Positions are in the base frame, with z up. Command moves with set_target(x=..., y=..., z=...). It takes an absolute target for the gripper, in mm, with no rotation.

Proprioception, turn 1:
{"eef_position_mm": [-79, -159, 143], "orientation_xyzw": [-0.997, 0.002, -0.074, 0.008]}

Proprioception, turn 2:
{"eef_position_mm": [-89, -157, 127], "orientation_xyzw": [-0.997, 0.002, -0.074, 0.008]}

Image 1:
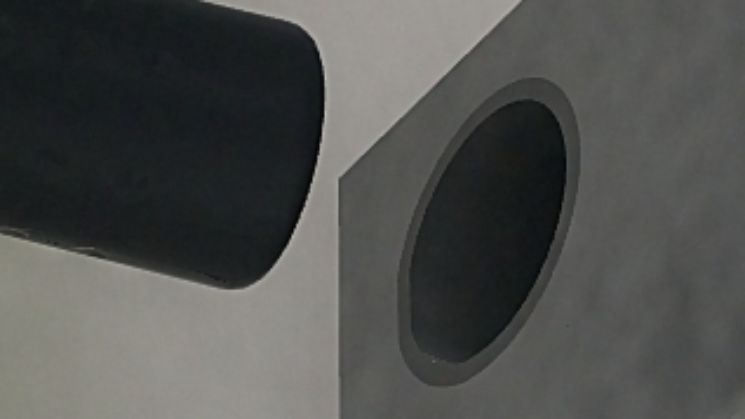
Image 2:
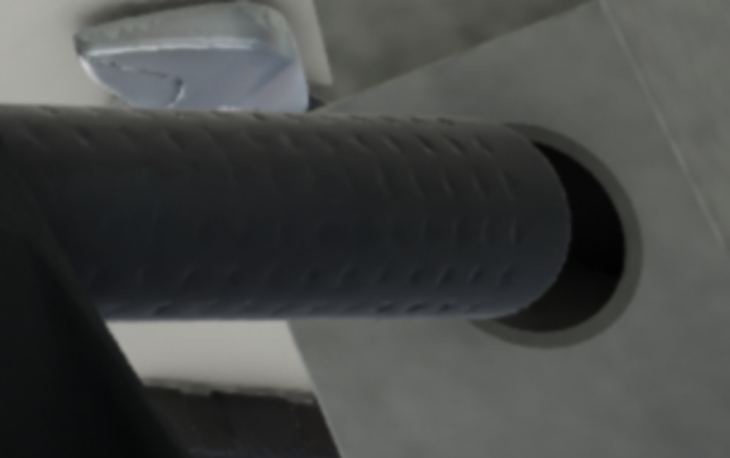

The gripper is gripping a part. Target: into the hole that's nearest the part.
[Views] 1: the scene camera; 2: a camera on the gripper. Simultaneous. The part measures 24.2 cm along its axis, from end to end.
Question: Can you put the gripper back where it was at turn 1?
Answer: set_target(x=-79, y=-159, z=143)
